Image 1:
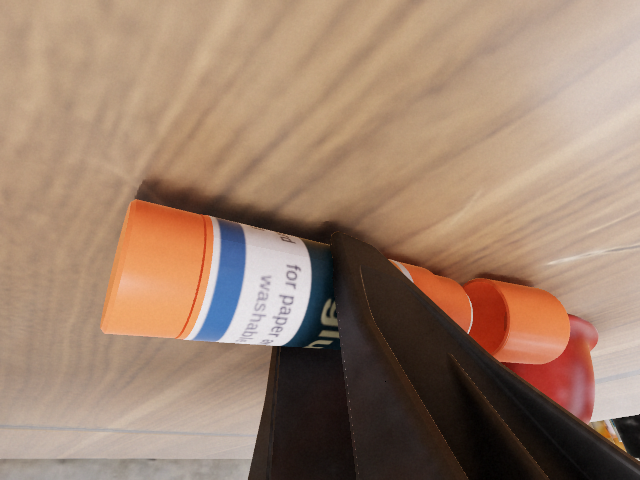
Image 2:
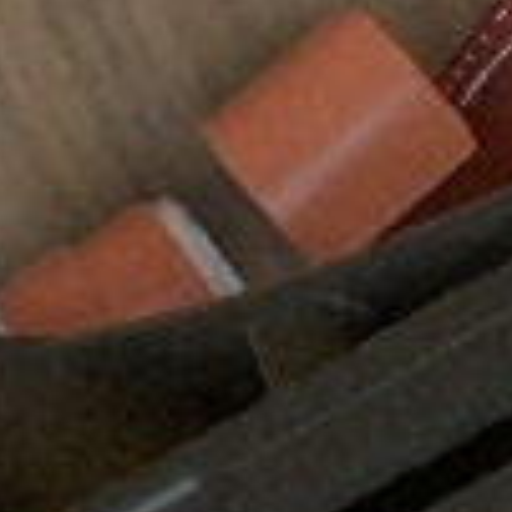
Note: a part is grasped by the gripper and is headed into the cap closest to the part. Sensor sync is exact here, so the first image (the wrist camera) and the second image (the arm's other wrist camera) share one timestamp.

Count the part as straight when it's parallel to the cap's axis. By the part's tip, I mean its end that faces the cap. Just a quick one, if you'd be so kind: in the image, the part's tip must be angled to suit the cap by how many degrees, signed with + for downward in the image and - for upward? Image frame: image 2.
-5°

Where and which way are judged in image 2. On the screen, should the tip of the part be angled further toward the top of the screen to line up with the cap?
Yes

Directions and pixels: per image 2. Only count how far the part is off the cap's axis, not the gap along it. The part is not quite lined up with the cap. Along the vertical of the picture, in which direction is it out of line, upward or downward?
Downward

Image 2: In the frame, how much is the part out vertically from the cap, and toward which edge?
1.1 mm, toward the bottom edge

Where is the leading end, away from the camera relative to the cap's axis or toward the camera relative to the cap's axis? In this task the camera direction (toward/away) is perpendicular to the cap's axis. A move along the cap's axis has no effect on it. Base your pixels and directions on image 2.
Away

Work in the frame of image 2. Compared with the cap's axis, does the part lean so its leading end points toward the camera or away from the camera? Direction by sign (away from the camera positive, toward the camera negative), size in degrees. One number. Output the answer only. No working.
10
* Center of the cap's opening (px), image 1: [476, 317]
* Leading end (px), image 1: [446, 314]
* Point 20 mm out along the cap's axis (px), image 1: [425, 311]
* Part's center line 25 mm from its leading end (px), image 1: [388, 305]
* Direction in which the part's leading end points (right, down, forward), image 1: [0.84, 0.21, 0.50]
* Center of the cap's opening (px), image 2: [263, 201]
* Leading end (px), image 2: [213, 254]
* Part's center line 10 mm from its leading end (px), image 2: [153, 298]
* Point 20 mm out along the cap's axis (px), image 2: [150, 297]
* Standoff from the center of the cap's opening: 10.0 mm
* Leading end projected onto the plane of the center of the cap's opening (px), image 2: [269, 206]
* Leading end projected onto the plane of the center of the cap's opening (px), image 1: [470, 317]
